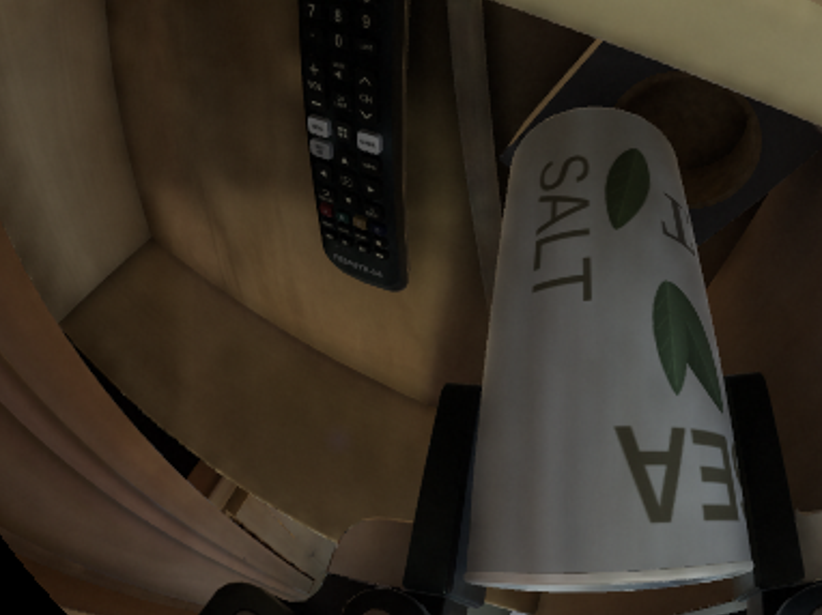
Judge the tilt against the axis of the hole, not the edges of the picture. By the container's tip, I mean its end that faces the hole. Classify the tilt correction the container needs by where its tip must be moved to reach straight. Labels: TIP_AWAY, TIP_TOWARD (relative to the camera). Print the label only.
TIP_AWAY
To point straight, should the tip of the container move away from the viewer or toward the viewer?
away
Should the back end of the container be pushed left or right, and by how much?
Left, 13.2°
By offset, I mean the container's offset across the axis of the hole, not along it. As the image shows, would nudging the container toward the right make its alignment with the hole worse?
No
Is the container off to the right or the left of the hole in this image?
The left
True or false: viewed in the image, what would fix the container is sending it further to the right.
True
